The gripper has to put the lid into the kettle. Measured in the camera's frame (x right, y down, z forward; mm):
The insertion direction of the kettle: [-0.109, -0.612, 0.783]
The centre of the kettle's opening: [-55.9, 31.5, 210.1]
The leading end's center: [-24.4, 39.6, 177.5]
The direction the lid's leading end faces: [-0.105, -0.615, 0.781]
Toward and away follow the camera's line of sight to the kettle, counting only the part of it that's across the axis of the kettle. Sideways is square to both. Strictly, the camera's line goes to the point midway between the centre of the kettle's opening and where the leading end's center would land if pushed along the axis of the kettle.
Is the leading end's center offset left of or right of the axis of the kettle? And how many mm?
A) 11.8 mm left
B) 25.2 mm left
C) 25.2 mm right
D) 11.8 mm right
C
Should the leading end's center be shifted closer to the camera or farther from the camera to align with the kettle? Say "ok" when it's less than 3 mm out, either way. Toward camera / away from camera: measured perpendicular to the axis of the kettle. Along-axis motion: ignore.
farther
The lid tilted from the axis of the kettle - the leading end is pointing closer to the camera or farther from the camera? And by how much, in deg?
closer, 0.3°
